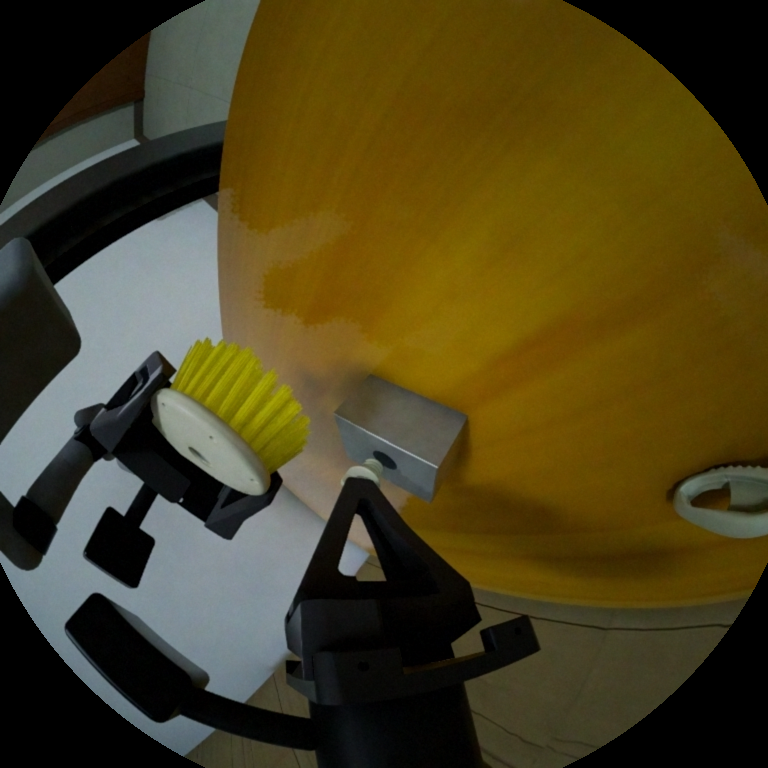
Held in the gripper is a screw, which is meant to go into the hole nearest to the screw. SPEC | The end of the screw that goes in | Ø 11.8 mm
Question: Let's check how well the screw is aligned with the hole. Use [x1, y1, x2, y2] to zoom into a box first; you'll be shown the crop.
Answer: [330, 390, 430, 490]
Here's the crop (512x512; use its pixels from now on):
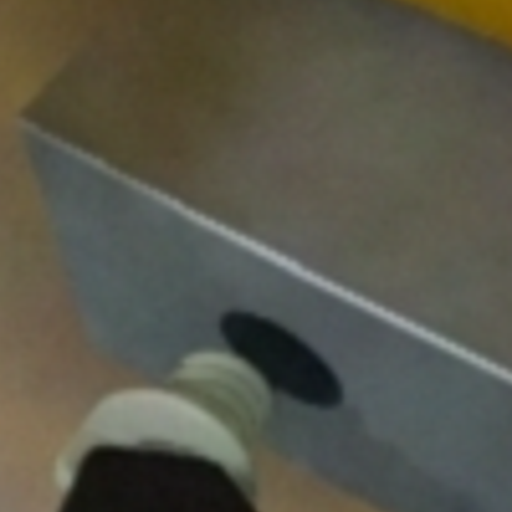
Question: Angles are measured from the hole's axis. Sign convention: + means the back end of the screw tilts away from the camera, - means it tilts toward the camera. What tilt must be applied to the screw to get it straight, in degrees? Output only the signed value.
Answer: +26
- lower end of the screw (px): (227, 386)
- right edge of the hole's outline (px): (340, 403)
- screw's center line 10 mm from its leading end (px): (190, 438)
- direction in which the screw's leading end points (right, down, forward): [0.38, -0.35, 0.86]
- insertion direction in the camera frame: [0.55, -0.62, 0.55]
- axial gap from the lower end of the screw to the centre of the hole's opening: 6.5 mm
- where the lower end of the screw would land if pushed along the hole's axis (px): (259, 344)
